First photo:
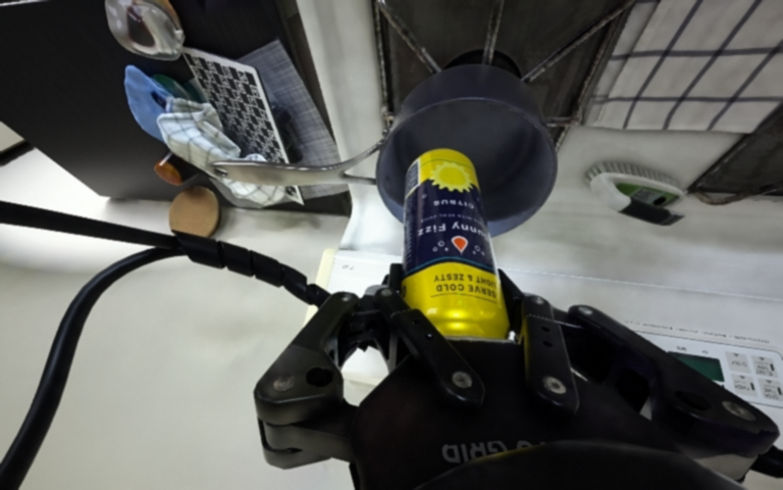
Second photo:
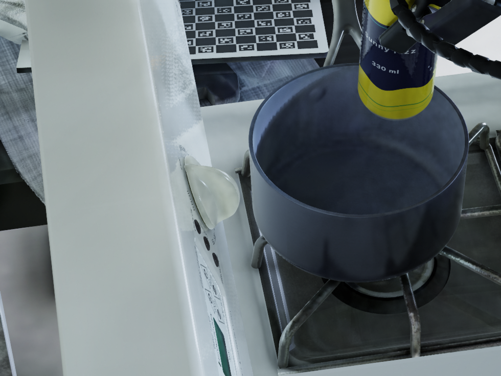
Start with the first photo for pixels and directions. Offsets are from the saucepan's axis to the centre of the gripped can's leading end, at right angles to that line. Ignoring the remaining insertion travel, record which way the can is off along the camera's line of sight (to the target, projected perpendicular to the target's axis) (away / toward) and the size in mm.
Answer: Toward, 31.4 mm
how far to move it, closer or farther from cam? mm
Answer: farther, 31.4 mm
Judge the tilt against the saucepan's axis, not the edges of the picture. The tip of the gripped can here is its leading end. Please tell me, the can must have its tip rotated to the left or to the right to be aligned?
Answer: To the right.
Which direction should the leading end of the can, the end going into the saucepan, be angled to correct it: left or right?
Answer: right
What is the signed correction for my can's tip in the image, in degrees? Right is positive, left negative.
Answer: 8°
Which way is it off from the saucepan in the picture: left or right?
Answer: Left
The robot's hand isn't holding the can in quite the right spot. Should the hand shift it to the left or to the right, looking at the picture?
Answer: It should shift it to the right.
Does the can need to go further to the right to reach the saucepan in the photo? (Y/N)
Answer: Y
